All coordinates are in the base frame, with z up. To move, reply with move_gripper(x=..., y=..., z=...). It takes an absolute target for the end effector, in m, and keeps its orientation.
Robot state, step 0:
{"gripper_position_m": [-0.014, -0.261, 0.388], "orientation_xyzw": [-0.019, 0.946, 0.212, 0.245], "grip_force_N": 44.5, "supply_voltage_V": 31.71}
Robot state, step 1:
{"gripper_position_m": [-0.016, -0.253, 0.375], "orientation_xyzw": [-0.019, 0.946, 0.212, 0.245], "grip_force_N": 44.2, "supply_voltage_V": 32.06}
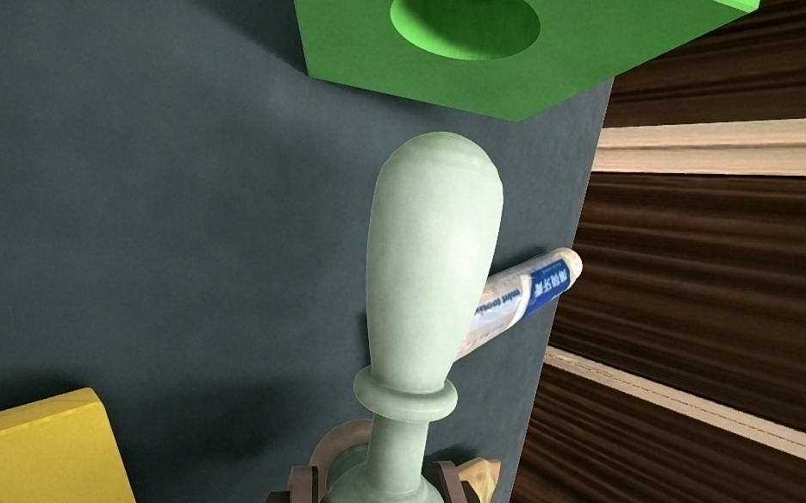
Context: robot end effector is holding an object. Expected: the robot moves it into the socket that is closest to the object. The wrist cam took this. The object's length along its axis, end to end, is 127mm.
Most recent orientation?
[-0.019, 0.946, 0.212, 0.245]
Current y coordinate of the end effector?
-0.253
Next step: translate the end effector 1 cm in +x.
move_gripper(x=-0.006, y=-0.253, z=0.375)
